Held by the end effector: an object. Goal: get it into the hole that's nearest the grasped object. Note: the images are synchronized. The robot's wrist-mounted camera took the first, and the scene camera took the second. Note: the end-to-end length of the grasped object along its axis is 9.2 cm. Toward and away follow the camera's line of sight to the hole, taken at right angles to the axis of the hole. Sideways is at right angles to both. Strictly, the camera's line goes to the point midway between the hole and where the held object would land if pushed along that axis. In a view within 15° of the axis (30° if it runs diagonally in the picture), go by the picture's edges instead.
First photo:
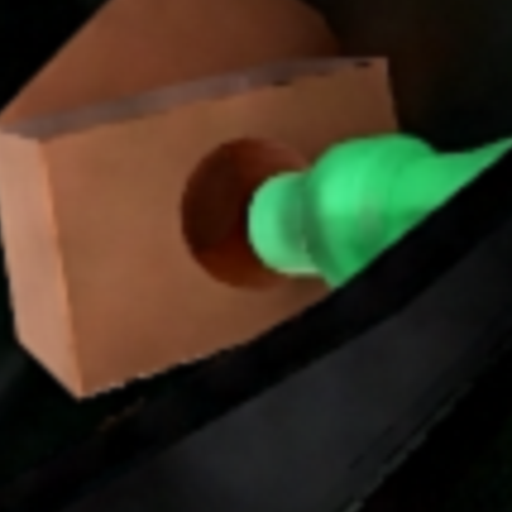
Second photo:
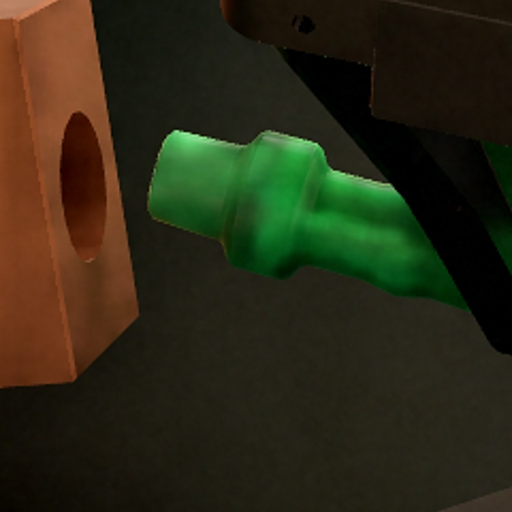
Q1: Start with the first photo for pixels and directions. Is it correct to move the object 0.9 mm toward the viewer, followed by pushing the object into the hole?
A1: No. That move goes the wrong way. Swing the object's back end 12° toward the bottom of the picture and 17° toward the viewer, pivoting on its leading end. Shift the object 0.9 mm away from the viewer. Then push it straight in.
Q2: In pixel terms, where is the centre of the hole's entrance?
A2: (255, 212)
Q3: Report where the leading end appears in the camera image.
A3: (283, 223)
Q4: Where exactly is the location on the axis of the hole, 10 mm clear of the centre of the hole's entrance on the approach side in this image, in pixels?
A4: (287, 221)
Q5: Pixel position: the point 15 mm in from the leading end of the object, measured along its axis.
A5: (376, 220)
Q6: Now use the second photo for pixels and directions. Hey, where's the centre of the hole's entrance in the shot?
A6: (83, 186)
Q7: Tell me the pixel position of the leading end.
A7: (159, 173)
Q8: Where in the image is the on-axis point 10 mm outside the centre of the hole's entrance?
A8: (154, 180)
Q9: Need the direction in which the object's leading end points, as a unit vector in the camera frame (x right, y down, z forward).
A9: [-0.97, -0.26, 0.02]
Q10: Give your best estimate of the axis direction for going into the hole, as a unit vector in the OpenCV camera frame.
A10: [-0.98, 0.08, 0.16]
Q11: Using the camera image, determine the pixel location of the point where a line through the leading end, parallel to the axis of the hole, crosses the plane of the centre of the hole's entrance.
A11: (83, 180)
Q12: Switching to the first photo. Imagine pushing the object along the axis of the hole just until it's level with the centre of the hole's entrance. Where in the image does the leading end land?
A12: (249, 213)
